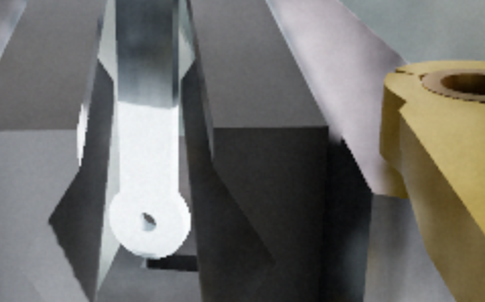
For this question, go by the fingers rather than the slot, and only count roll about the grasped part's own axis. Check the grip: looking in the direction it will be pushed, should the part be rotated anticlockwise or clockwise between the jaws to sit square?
It should be rotated anticlockwise between the jaws.
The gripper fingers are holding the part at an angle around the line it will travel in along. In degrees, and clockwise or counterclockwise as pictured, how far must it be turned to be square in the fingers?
22 degrees, counterclockwise
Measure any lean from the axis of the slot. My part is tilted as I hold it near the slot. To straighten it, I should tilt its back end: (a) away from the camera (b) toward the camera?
a
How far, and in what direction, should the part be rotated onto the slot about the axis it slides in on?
12 degrees counterclockwise
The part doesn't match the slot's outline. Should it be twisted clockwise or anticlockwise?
anticlockwise
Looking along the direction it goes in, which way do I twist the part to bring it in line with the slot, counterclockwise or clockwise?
Twist it 12° counterclockwise.
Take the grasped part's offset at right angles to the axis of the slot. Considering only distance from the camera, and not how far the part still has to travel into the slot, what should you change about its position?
Move it closer to the camera
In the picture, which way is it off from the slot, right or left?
left
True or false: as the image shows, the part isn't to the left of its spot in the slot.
False
